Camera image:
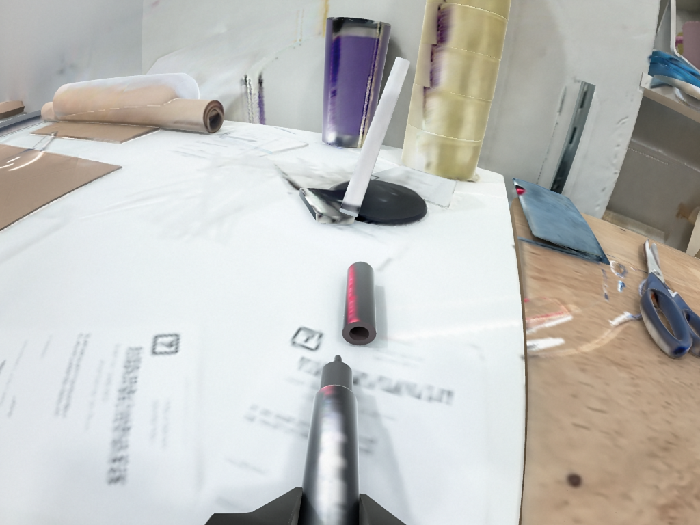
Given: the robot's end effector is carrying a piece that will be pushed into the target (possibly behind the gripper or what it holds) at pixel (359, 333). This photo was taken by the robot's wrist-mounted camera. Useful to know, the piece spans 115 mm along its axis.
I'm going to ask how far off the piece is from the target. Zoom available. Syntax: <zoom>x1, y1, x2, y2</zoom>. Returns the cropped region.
<zoom>250, 280, 400, 430</zoom>
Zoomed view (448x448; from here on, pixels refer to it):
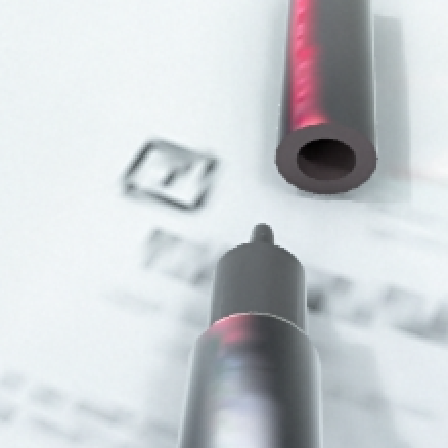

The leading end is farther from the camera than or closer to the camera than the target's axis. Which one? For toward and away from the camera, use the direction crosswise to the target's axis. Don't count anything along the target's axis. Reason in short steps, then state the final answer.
Leading end at (262, 231), target at (326, 160)
Gap along the axis ≈ 18.4 mm
Pushed straight in, it lands at (270, 136)
Its miss has a component of 21.1 px closer to the camera
Scale that way ≈ 4.76 px/mm
Offset = 21.1 / 4.76 = 4.4 mm
Answer: Closer

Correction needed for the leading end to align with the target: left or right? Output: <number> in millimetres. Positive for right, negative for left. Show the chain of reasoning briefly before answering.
Leading end at (262, 231), target at (326, 160)
Gap along the axis ≈ 18.4 mm
Pushed straight in, it lands at (270, 136)
Its miss has a component of 57.3 px left
Scale that way ≈ 6.76 px/mm
Offset = 57.3 / 6.76 = 8.5 mm
Answer: 8.5

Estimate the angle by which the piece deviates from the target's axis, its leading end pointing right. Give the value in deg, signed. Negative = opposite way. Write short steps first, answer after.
Leading end at (262, 231)
30 mm back along its center line: (254, 367)
If it were straight, that would be at (247, 422)
The difference has a component of 6.1 px right
At about 8.9 px/mm, that's 6.1 / 8.9 = 0.7 mm
Its back end leans asin(0.7 / 30) = 1° that way, so its leading end points left
Answer: -1

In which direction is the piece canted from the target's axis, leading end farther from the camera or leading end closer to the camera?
Farther

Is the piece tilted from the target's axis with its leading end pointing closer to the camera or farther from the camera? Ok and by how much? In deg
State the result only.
Farther, 19°
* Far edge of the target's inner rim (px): (324, 180)
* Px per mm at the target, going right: 6.7
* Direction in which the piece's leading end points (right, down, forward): [0.00, -0.27, 0.96]
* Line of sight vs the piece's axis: 31°
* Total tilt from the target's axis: 19°
